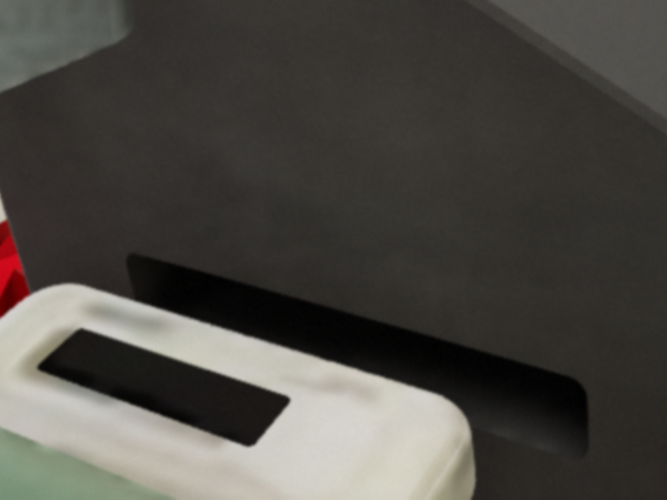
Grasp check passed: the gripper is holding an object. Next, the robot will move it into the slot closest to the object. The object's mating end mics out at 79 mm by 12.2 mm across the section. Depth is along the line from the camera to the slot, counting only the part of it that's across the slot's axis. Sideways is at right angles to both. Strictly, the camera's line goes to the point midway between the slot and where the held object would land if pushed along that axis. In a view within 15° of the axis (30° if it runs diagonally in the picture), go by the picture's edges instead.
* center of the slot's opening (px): (334, 347)
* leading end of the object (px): (251, 358)
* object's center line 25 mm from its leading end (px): (146, 474)
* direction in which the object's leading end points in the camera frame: [0.52, -0.46, 0.72]
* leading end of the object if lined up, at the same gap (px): (290, 402)
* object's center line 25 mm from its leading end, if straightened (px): (148, 476)

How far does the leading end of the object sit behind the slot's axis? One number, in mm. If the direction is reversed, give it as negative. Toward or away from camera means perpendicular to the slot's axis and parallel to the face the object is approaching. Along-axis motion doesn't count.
-2

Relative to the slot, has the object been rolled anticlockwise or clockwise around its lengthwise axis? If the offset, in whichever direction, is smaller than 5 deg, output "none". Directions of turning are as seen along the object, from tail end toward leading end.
none

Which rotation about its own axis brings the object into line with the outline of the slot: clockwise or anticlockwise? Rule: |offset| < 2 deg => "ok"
ok

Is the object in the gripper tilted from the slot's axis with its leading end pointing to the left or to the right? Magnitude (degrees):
right, 1 deg
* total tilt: 1 deg
